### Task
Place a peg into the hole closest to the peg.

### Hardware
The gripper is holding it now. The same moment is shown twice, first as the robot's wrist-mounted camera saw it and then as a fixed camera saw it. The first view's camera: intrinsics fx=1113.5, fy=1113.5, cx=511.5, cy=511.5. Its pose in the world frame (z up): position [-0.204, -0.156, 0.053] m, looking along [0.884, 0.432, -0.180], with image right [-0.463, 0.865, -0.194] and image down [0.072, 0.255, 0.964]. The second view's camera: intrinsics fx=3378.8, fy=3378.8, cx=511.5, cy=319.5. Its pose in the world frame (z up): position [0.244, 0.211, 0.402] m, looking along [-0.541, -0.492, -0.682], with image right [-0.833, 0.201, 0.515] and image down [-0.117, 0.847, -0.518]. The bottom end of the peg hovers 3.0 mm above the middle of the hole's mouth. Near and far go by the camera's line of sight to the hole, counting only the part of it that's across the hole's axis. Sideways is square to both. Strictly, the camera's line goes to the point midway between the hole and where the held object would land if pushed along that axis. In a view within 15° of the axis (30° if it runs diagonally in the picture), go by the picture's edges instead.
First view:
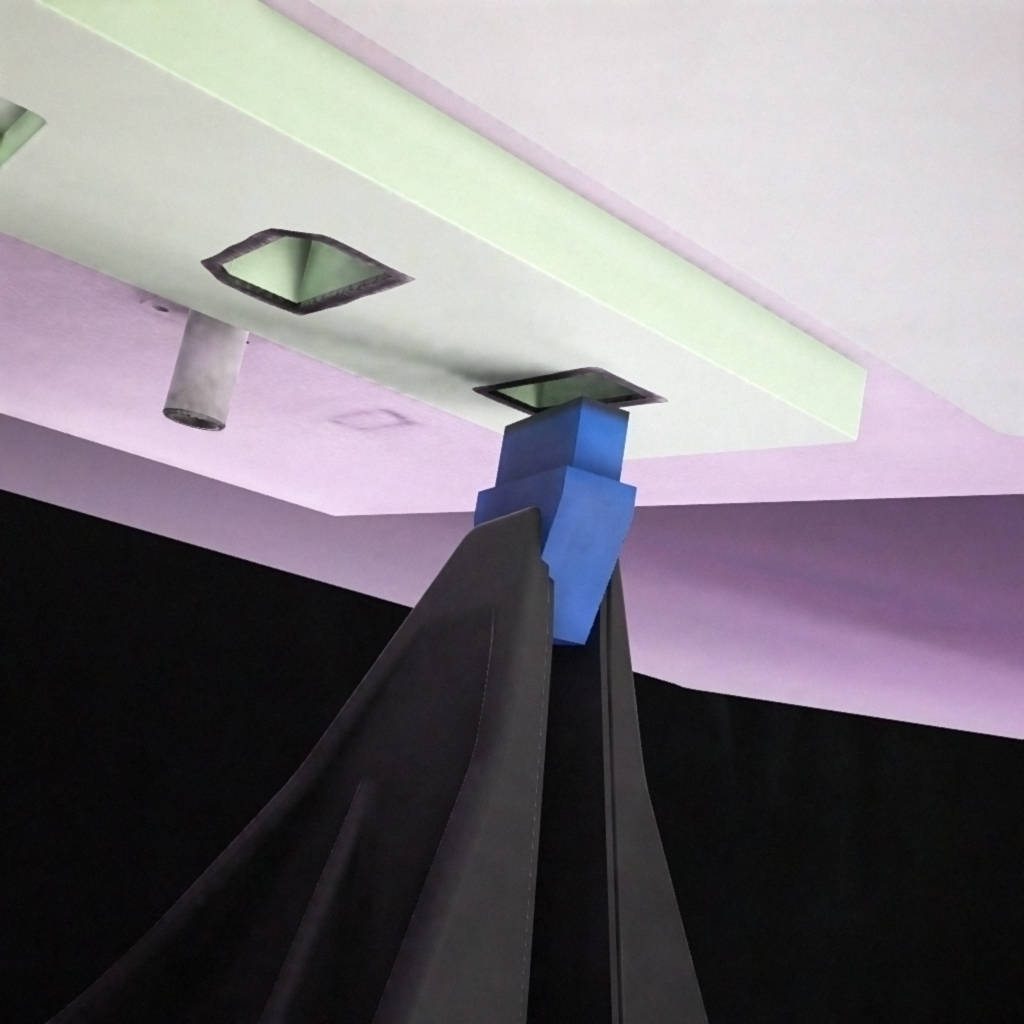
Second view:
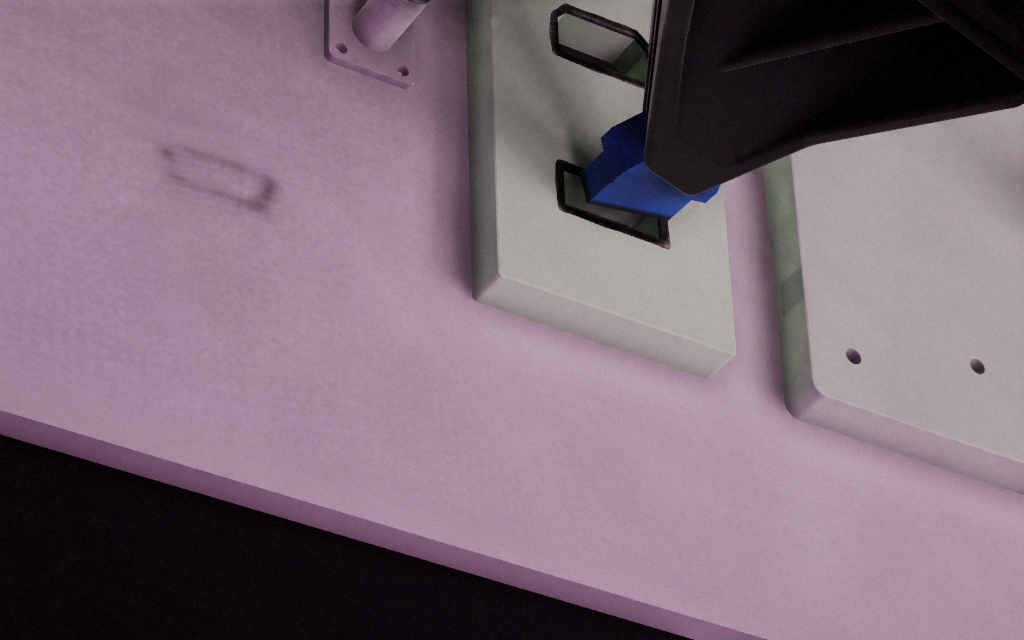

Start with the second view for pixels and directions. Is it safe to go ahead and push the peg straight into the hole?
No. Swing the peg's back end 3° to the left, pivoting on its leading end. Twist it 11° clockwise, as seen from its back end. Then guide it straight in.
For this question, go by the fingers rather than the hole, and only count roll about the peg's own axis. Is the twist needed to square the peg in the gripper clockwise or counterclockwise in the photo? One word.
clockwise
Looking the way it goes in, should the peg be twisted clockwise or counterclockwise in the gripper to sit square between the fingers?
It should be twisted clockwise in the gripper.
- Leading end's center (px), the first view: (564, 419)
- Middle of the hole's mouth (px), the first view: (564, 394)
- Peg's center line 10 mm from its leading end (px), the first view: (551, 500)
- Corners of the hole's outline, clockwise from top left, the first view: (484, 391), (596, 372), (649, 398), (536, 413)
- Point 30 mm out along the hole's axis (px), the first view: (515, 642)
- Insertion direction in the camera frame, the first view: [0.19, -0.96, 0.18]
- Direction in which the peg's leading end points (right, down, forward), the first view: [0.16, -0.96, 0.22]
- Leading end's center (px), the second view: (624, 196)
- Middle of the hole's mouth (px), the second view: (612, 203)
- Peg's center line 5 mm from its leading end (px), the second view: (641, 181)
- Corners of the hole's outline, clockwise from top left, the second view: (563, 167), (659, 201), (661, 239), (564, 205)
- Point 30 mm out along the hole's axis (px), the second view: (706, 108)
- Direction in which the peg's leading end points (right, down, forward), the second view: [-0.56, 0.50, 0.66]
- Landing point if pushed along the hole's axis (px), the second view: (615, 206)
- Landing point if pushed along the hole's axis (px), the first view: (569, 395)
